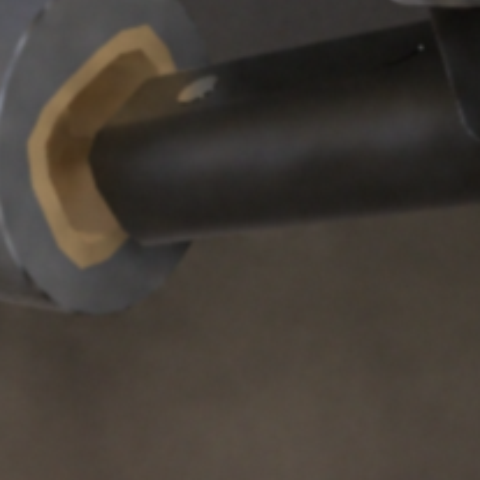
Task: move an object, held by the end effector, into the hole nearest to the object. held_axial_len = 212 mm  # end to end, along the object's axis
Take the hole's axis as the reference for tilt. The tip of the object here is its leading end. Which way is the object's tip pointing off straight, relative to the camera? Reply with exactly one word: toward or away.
away
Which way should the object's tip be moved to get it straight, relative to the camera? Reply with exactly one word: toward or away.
toward
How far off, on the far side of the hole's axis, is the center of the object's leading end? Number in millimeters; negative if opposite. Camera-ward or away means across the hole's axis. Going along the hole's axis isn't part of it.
4
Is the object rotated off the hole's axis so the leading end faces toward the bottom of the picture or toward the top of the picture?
Down
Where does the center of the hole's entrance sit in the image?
x=113, y=144
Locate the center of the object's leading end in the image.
x=151, y=159
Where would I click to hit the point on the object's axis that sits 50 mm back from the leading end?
x=393, y=117
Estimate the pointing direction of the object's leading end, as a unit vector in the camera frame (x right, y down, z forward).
[-0.66, 0.06, 0.75]
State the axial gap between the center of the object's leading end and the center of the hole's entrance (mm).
5 mm
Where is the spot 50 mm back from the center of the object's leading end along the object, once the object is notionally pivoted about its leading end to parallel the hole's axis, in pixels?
x=423, y=190
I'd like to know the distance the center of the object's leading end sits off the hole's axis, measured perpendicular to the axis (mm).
4 mm
